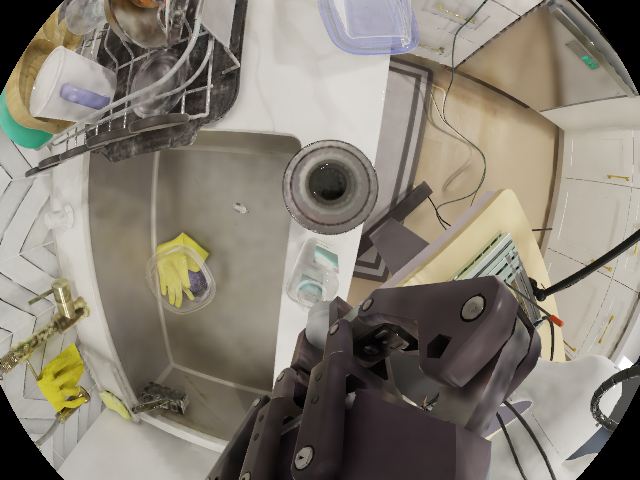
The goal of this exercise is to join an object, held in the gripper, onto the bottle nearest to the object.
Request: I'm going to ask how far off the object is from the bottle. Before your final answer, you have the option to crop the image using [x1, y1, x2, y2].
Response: [280, 240, 400, 360]
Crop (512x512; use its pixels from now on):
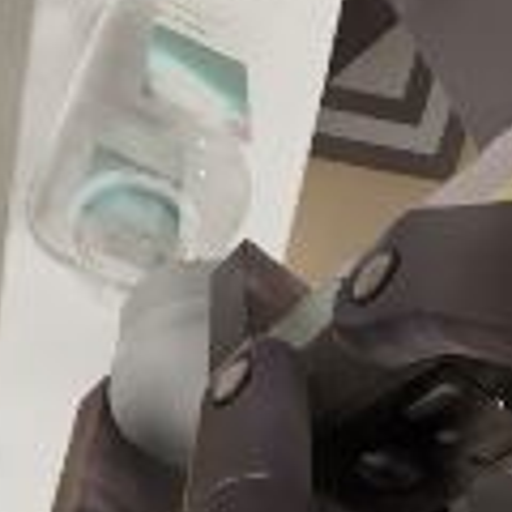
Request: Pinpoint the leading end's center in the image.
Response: (199,329)
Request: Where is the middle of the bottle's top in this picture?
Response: (125,269)
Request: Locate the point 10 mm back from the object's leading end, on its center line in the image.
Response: (199,363)
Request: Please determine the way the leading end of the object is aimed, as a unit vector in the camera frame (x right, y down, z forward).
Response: [0.02, -0.18, 0.98]
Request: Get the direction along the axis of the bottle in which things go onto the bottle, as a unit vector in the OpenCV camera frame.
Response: [0.04, -0.25, 0.97]
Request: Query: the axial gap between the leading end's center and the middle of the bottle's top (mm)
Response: 25 mm
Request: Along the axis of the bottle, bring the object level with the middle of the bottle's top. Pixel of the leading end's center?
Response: (201,247)
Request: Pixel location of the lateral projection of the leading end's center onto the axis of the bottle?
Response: (111,352)
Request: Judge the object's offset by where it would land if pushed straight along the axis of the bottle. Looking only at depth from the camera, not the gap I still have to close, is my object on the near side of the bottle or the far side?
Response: It's on the near side.
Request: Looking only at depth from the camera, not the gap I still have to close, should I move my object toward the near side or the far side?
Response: Toward the far side.
